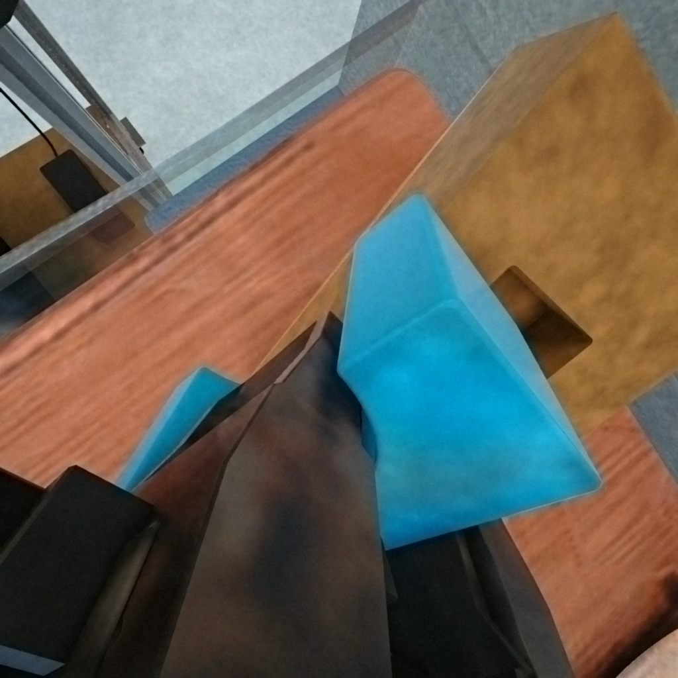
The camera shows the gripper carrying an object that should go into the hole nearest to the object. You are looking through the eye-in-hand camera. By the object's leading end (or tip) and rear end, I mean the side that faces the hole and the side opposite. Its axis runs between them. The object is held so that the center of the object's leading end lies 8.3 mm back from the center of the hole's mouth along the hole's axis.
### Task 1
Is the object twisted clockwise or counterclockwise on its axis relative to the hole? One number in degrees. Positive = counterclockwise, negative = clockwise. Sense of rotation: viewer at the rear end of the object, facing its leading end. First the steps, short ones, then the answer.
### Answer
Across its leading end, its midline runs from (270, 309) to (374, 404)
Matched to the hole, that would run from (261, 318) to (383, 398)
So it's rolled about 10° clockwise
Answer: -10

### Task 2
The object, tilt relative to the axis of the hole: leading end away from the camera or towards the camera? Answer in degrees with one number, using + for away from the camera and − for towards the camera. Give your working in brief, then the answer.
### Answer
Leading end at (326, 360)
10 mm back along its center line: (319, 398)
If it were straight, that would be at (330, 394)
The difference has a component of 1.1 px away from the camera
At about 4.72 px/mm, that's 1.1 / 4.72 = 0.2 mm
Its rear end leans asin(0.2 / 10) = 1° that way, so its leading end points towards the camera
Answer: -1

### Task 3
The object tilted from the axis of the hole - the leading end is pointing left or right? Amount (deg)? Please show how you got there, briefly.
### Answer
Leading end at (326, 360)
10 mm back along its center line: (319, 398)
If it were straight, that would be at (330, 394)
The difference has a component of 11.5 px left
At about 5.88 px/mm, that's 11.5 / 5.88 = 2.0 mm
Its rear end leans asin(2.0 / 10) = 12° that way, so its leading end points right
Answer: 12° right

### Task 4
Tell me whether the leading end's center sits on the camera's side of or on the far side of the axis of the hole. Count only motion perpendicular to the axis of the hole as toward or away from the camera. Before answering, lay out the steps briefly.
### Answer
Leading end at (326, 360), hole at (448, 400)
Gap along the axis ≈ 8.3 mm
Pushed straight in, it lands at (324, 338)
Its miss has a component of 97.8 px towards the camera
Scale that way ≈ 3.46 px/mm
Offset = 97.8 / 3.46 = 28.3 mm
Answer: camera's side

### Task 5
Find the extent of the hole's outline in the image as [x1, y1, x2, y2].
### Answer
[319, 262, 595, 492]

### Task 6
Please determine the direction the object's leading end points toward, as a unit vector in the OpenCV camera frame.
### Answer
[0.09, -0.59, 0.80]

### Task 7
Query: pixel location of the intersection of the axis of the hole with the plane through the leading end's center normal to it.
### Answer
(461, 424)

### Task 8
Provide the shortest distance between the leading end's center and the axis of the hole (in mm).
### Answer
35.6
